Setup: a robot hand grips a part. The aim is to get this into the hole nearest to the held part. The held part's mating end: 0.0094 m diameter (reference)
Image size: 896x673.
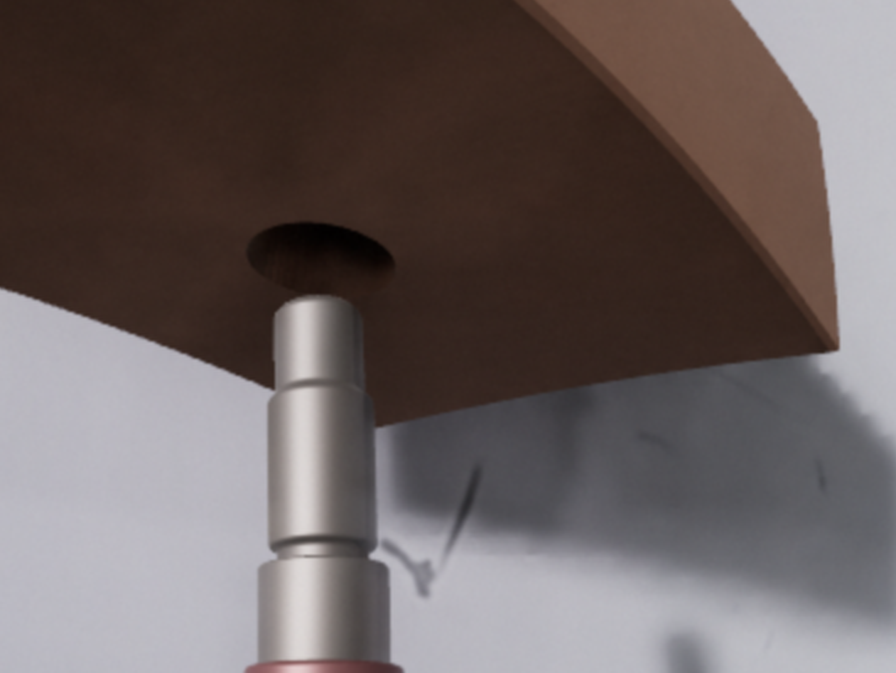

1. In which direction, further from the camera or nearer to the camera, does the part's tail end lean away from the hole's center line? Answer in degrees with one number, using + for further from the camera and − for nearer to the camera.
0.7

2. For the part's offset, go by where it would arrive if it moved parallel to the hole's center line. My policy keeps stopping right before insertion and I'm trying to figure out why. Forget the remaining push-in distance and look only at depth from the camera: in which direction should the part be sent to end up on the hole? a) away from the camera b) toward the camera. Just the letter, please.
a

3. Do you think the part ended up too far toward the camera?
Yes

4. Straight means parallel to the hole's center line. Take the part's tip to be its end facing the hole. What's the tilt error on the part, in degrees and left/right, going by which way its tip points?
8.6° left
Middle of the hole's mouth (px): (321, 262)
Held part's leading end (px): (317, 309)
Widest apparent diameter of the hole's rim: 151 px
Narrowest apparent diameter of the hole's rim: 73 px
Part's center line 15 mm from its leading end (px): (321, 461)
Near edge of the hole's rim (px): (326, 223)
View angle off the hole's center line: 59.2 degrees
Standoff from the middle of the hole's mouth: 8.1 mm
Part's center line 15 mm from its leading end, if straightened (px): (295, 458)
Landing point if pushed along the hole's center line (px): (328, 238)
